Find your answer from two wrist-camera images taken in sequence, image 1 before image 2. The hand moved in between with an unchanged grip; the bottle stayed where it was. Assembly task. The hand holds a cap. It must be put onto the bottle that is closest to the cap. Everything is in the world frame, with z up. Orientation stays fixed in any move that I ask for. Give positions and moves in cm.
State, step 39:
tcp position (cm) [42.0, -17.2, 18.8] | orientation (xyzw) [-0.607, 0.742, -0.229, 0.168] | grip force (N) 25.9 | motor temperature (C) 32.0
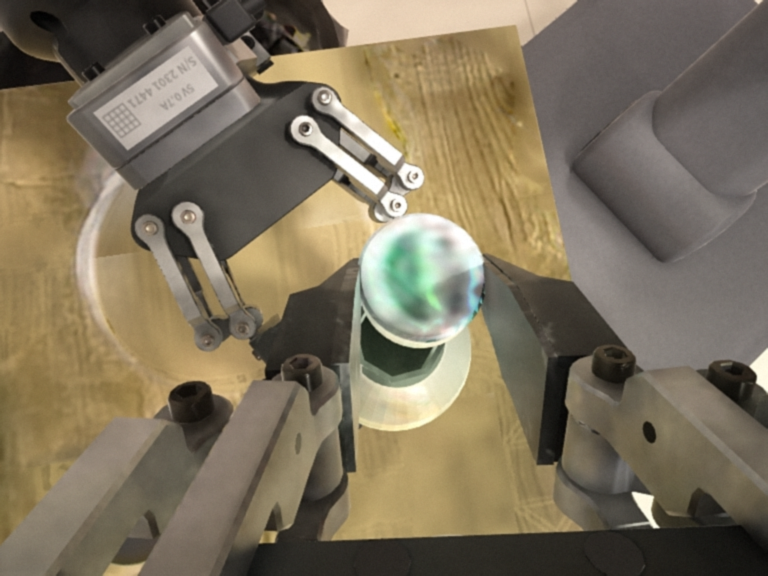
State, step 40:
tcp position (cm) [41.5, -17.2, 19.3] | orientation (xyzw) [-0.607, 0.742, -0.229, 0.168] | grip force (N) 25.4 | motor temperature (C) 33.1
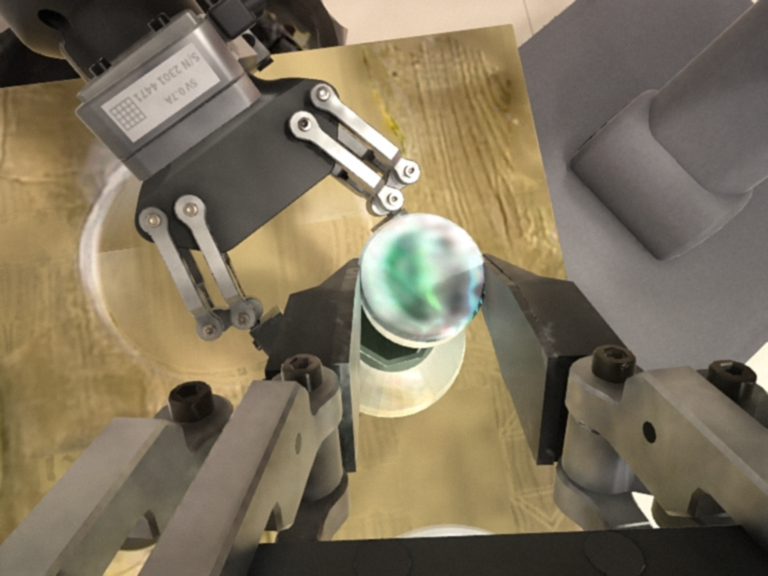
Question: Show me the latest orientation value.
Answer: [-0.607, 0.742, -0.229, 0.168]
